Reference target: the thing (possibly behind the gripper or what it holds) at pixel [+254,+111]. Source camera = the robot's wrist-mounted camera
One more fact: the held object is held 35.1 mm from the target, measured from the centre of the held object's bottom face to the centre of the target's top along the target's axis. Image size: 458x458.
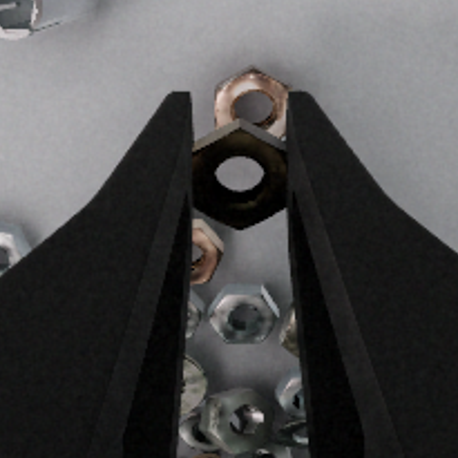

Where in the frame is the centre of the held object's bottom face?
[239, 167]

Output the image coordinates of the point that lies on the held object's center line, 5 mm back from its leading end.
[239, 177]

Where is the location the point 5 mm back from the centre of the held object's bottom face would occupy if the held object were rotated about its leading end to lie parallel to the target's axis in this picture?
[239, 176]

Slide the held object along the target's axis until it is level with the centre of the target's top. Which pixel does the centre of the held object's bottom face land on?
[239, 119]

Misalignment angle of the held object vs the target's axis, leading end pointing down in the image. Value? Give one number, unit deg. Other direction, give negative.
-1

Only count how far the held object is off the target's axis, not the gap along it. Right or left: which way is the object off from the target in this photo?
It's off to the left.

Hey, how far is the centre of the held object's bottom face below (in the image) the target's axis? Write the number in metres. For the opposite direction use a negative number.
0.0018
